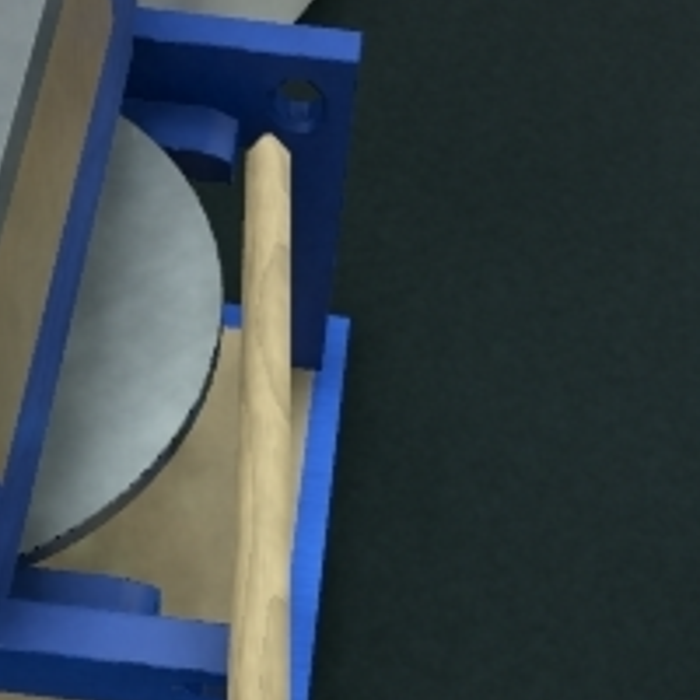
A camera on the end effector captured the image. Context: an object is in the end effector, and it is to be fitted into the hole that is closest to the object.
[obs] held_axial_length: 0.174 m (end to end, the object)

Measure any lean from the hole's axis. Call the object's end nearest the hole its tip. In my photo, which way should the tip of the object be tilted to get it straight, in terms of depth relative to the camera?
Toward the camera
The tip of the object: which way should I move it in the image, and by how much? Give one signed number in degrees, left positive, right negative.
-5°
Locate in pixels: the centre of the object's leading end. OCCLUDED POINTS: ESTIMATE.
(269, 142)
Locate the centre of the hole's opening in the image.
(297, 106)
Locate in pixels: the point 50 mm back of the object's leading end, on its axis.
(265, 334)
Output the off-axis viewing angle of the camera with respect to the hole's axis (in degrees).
43°
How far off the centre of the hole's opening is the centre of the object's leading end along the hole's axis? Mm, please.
12.2 mm
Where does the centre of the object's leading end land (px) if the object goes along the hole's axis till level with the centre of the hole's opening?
(276, 93)
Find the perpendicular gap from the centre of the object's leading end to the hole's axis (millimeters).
4.8 mm
